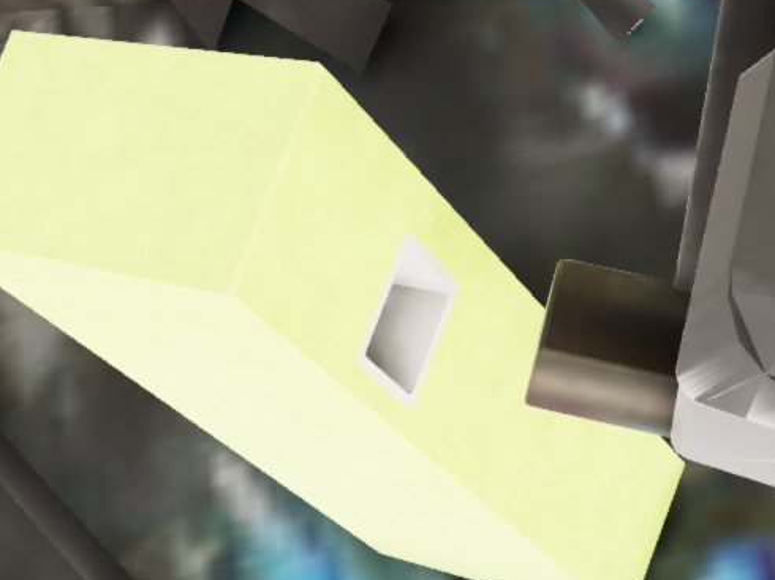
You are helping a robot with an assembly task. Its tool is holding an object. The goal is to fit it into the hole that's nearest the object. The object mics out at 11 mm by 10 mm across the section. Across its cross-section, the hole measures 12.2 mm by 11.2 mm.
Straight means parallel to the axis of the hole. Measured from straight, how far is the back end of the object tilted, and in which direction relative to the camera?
27.4°, away from the camera

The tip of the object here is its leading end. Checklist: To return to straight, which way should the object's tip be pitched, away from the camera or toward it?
The tip should be pitched 27.4° away from the camera.

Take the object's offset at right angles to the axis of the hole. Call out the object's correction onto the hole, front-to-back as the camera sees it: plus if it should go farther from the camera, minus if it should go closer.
+3.5 mm

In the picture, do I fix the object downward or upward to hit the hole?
Fix it downward in the picture.

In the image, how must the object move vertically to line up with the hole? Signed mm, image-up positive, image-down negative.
-1.4 mm
